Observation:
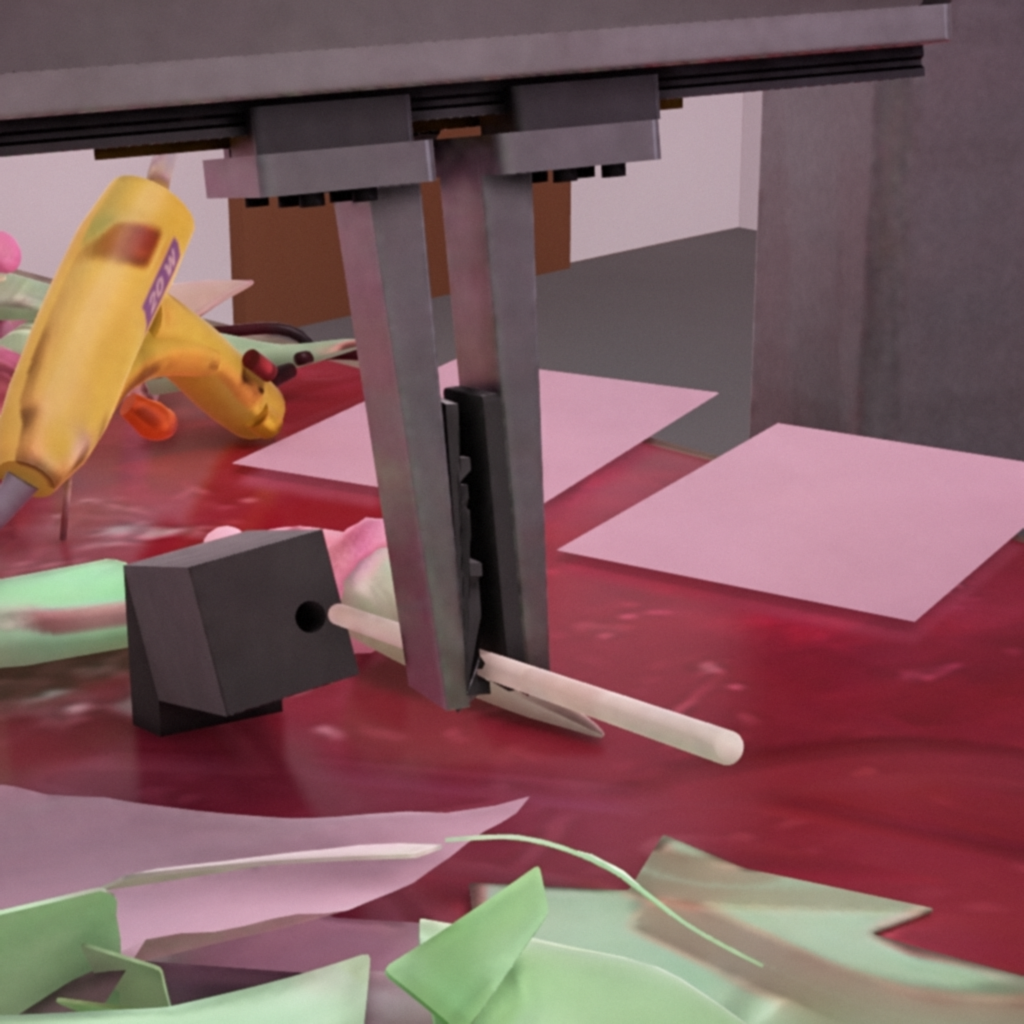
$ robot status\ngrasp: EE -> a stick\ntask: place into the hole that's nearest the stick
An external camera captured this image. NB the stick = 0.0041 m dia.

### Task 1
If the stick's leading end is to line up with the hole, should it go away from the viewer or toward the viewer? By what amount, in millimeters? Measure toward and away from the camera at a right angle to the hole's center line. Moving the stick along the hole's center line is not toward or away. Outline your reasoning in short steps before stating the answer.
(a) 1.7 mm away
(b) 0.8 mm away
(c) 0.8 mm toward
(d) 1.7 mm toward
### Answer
Leading end at x=337, y=614, hole at x=310, y=616
Gap along the axis ≈ 20.2 mm
Pushed straight in, it lands at x=303, y=611
Its miss has a component of 7.6 px toward the viewer
Scale that way ≈ 4.57 px/mm
Offset = 7.6 / 4.57 = 1.7 mm
=> a
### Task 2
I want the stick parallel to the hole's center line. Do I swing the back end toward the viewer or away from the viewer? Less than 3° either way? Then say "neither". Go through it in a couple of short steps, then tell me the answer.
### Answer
If it were straight, the stick would be seen about 21° from end-on
It's seen about 16° from end-on
Its back end leans 21 - 16 = 5° toward the viewer, so its leading end points away from the viewer
=> away
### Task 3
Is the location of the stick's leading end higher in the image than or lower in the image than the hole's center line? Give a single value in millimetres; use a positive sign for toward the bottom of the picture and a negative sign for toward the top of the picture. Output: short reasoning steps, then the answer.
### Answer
Leading end at x=337, y=614, hole at x=310, y=616
Gap along the axis ≈ 20.2 mm
Pushed straight in, it lands at x=303, y=611
Its miss has a component of 5.0 px toward the top of the picture
Scale that way ≈ 4.84 px/mm
Offset = 5.0 / 4.84 = 1.0 mm
=> -1.0
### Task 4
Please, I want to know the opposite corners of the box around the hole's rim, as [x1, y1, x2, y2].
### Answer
[295, 600, 325, 632]
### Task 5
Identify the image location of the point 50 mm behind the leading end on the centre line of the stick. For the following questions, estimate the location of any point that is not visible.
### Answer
x=414, y=640
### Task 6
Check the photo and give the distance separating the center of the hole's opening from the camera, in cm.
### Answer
44.3 cm
